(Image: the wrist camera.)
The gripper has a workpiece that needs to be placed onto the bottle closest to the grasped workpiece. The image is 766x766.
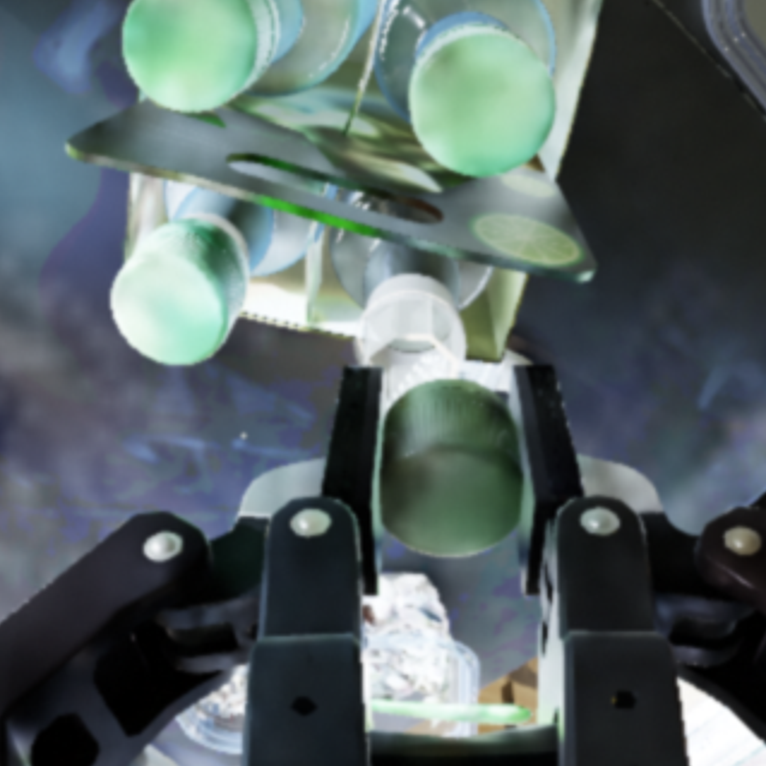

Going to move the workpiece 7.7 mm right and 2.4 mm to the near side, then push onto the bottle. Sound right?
Not yet. That move goes the wrong way. Tilt the workpiece's back end 4° to the far side, pivoting on its leading end. Move the workpiece 7.7 mm left and 2.4 mm to the near side. Then guide it straight on.
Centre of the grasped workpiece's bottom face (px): (449, 436)
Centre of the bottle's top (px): (408, 374)
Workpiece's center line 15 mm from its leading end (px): (450, 486)
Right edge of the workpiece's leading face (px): (517, 435)
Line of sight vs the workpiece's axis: 34°
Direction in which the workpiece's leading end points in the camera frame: [0.00, -0.32, 0.95]
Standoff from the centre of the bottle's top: 17.0 mm
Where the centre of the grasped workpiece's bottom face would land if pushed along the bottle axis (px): (446, 384)
